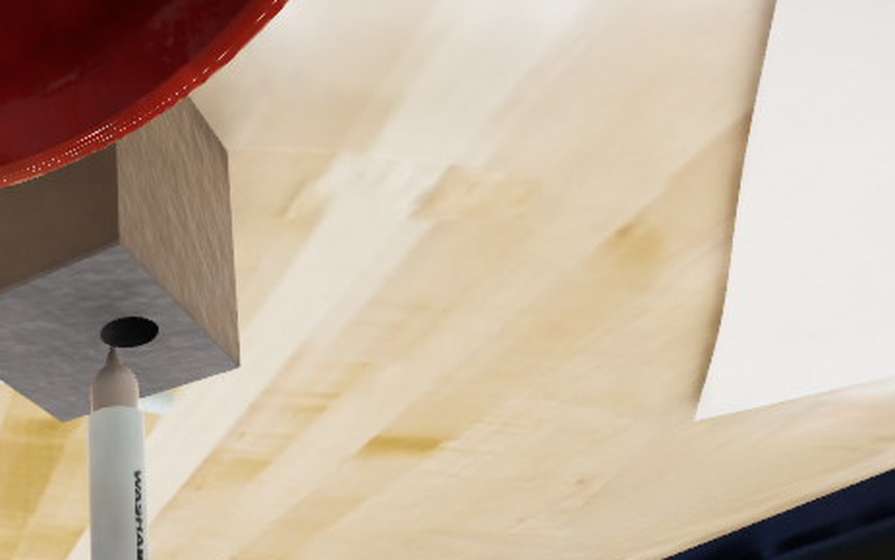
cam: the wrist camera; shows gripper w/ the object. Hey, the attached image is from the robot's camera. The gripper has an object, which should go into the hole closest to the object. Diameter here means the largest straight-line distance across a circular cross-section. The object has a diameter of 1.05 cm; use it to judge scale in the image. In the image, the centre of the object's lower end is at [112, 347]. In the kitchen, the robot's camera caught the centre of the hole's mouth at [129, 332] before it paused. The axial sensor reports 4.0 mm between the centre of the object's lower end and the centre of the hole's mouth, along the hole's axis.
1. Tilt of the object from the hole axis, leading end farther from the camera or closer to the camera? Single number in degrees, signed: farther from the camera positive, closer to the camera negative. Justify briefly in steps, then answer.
If it were straight, the object would be seen about 60° from end-on
It's seen about 61° from end-on
Its tail end leans 61 - 60 = 1° farther from the camera, so its leading end points closer to the camera
So: -1
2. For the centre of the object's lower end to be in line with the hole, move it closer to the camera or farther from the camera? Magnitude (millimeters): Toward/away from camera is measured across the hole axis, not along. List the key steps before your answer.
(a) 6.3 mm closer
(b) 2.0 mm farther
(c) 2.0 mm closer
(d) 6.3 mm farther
Leading end at [112, 347], hole at [129, 332]
Gap along the axis ≈ 4.0 mm
Pushed straight in, it lands at [112, 328]
Its miss has a component of 5.7 px closer to the camera
Scale that way ≈ 2.8 px/mm
Offset = 5.7 / 2.8 = 2.0 mm
So: b
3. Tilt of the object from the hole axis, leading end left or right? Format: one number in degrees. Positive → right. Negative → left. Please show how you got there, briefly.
Leading end at [112, 347]
30 mm back along its center line: [117, 495]
If it were straight, that would be at [116, 495]
The difference has a component of 1.2 px right
At about 5.58 px/mm, that's 1.2 / 5.58 = 0.2 mm
Its tail end leans asin(0.2 / 30) = 0° that way
So: 0
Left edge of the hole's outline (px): [99, 335]
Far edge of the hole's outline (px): [129, 347]
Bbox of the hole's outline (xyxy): [99, 316, 158, 347]
